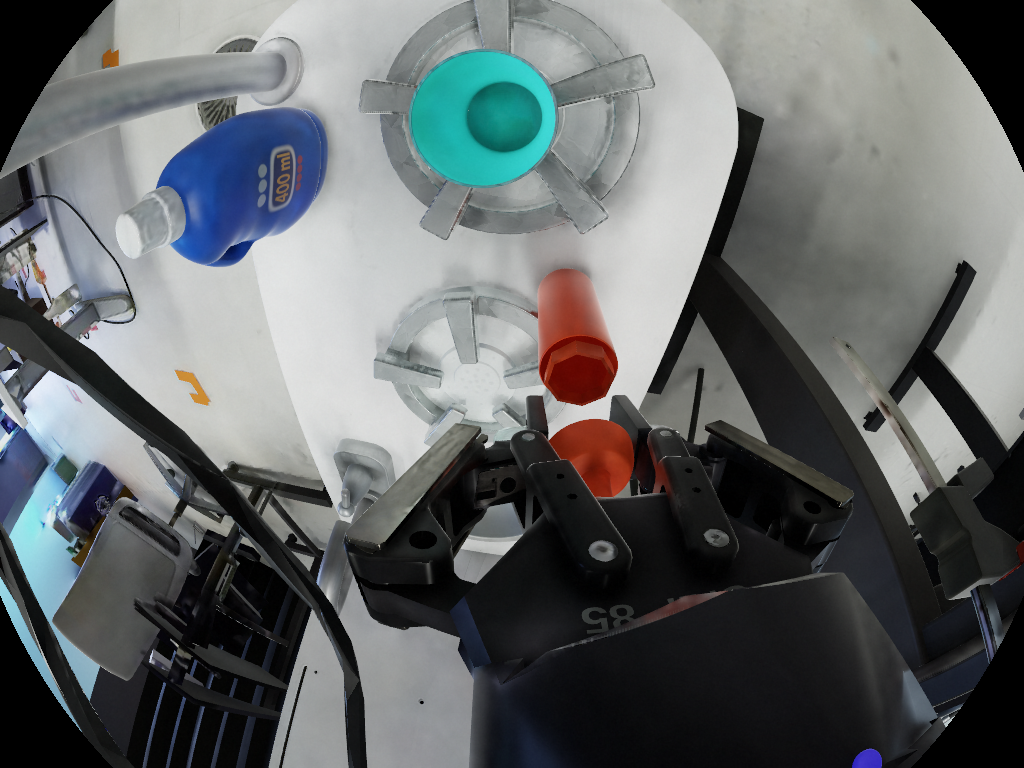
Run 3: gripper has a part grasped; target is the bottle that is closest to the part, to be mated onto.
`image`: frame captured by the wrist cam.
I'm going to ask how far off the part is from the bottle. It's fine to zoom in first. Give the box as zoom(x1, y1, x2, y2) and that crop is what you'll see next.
zoom(470, 310, 720, 560)
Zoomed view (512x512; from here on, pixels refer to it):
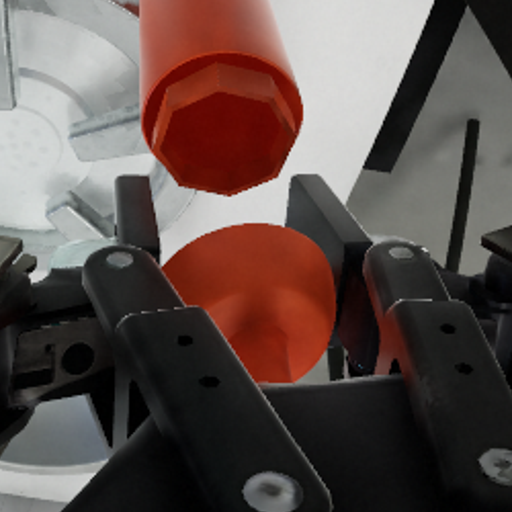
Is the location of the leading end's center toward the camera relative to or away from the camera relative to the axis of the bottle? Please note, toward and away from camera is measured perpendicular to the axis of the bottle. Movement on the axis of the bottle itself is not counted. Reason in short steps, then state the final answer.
Leading end at [240, 299], bottle at [224, 144]
Gap along the axis ≈ 30.2 mm
Pushed straight on, it lands at [234, 188]
Its miss has a component of 45.4 px away from the camera
Scale that way ≈ 3.61 px/mm
Offset = 45.4 / 3.61 = 12.6 mm
Answer: Away
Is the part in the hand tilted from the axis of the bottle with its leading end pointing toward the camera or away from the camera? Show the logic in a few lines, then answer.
Leading end at [240, 299]
20 mm back along its center line: [261, 376]
If it were straight, that would be at [244, 390]
The difference has a component of 10.2 px toward the camera
At about 3.17 px/mm, that's 10.2 / 3.17 = 3.2 mm
Its tail end leans asin(3.2 / 20) = 9° that way, so its leading end points away from the camera
Answer: Away
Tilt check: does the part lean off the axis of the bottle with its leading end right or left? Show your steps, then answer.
Leading end at [240, 299]
20 mm back along its center line: [261, 376]
If it were straight, that would be at [244, 390]
The difference has a component of 16.6 px right
At about 5.92 px/mm, that's 16.6 / 5.92 = 2.8 mm
Its tail end leans asin(2.8 / 20) = 8° that way, so its leading end points left
Answer: Left
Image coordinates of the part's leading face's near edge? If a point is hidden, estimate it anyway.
[234, 223]
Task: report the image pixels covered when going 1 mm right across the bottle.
4.9
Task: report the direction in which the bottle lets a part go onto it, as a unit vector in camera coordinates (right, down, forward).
[0.09, -0.65, 0.76]
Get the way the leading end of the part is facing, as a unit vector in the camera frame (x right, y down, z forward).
[-0.02, -0.50, 0.87]
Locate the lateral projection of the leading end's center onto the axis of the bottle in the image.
[230, 254]
